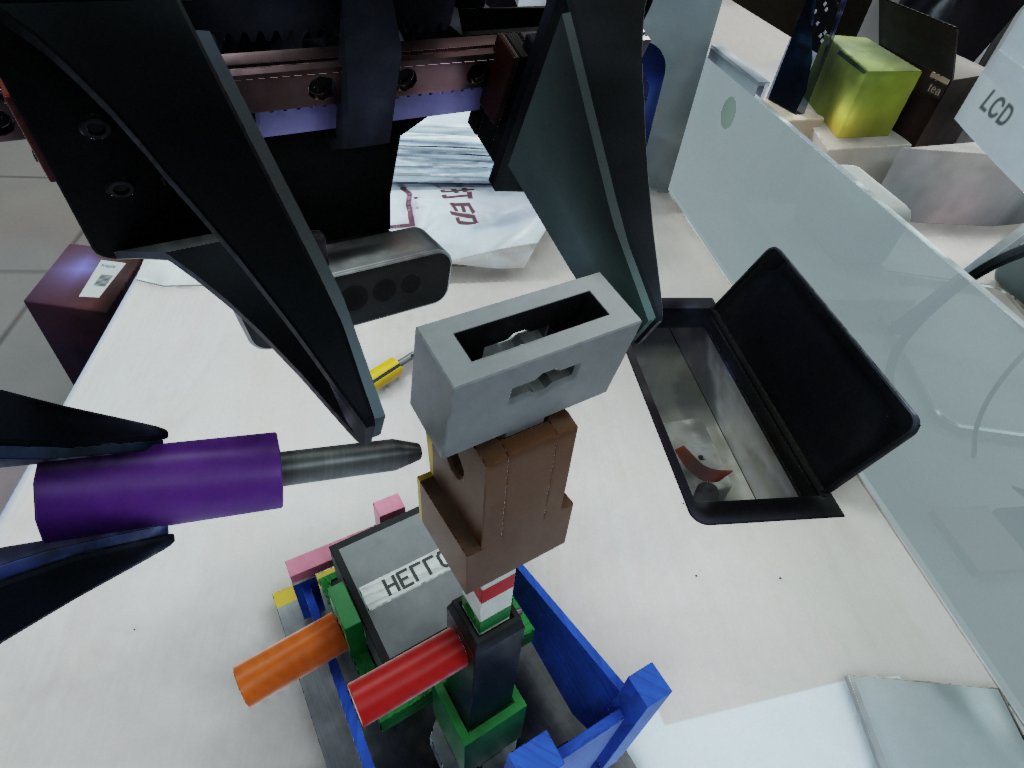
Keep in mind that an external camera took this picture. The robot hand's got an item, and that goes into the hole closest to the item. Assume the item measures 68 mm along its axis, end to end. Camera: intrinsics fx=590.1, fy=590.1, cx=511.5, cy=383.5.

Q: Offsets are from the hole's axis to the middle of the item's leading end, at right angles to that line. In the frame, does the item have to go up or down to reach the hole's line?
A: It has to go down in the frame.
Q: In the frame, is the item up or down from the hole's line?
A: It's up from the line in the frame.
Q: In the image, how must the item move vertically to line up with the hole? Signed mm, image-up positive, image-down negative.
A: -5.4 mm
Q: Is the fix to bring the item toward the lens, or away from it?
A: Away from the lens, 2.9 mm.
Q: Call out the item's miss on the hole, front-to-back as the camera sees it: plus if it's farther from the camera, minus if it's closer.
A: -2.9 mm
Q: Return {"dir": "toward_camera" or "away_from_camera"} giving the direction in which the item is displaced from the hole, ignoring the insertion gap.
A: {"dir": "toward_camera"}
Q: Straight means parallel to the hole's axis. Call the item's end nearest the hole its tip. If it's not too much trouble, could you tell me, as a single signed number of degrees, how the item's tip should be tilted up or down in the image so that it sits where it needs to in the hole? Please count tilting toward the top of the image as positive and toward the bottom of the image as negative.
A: +14°
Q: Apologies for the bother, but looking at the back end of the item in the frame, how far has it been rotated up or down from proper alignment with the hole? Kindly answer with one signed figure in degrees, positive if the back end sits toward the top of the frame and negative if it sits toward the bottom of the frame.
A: +14°
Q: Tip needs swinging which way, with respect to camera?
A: Toward the camera.
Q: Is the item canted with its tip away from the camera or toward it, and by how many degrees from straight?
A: Tip away from the camera, 4°
